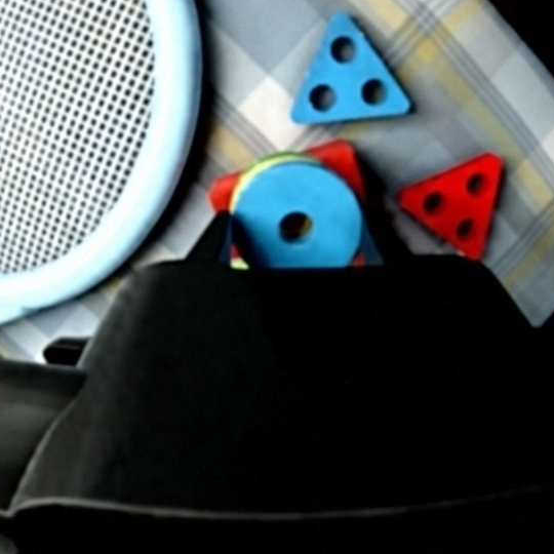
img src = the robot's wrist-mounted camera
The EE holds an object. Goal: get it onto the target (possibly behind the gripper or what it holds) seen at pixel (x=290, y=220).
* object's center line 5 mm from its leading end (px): (296, 226)
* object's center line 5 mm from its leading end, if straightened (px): (296, 225)
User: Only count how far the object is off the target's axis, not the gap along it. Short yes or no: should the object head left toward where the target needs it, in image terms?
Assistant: Yes
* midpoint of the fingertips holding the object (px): (292, 219)
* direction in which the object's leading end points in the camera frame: [-0.01, -0.26, 0.97]
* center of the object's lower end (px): (296, 221)
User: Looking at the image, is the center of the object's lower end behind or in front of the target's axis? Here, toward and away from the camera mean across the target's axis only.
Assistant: in front
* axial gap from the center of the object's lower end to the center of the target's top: 0.006 m
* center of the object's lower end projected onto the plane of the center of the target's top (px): (295, 216)
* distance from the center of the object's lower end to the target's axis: 0.002 m
